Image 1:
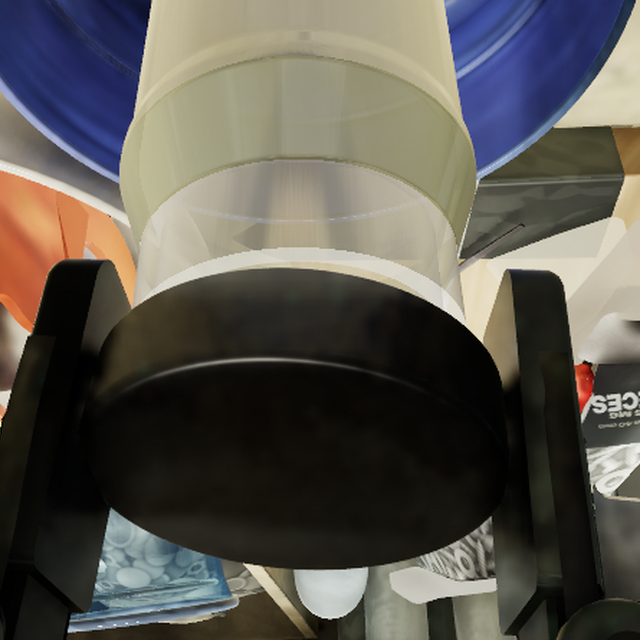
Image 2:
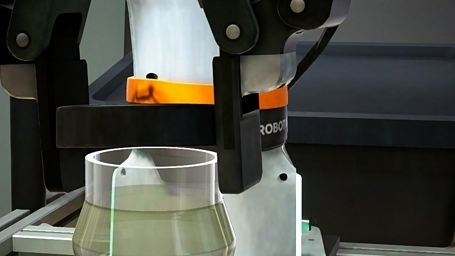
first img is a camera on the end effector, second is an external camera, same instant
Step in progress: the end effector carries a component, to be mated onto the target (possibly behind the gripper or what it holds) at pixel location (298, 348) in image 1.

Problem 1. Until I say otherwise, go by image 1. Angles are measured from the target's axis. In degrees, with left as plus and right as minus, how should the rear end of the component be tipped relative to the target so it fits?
-4°
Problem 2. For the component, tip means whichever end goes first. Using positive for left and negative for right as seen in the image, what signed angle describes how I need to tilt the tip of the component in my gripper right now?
4°
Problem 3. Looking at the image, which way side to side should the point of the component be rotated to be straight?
Left
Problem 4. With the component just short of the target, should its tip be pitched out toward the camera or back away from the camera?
Out toward the camera
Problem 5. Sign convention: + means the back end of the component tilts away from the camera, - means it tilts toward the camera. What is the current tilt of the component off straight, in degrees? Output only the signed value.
-7
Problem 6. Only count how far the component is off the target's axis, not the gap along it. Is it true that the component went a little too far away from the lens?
Yes
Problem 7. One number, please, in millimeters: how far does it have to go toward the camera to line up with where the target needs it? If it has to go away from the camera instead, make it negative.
+6.8 mm
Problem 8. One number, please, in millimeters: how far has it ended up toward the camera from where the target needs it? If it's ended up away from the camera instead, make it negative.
-6.8 mm
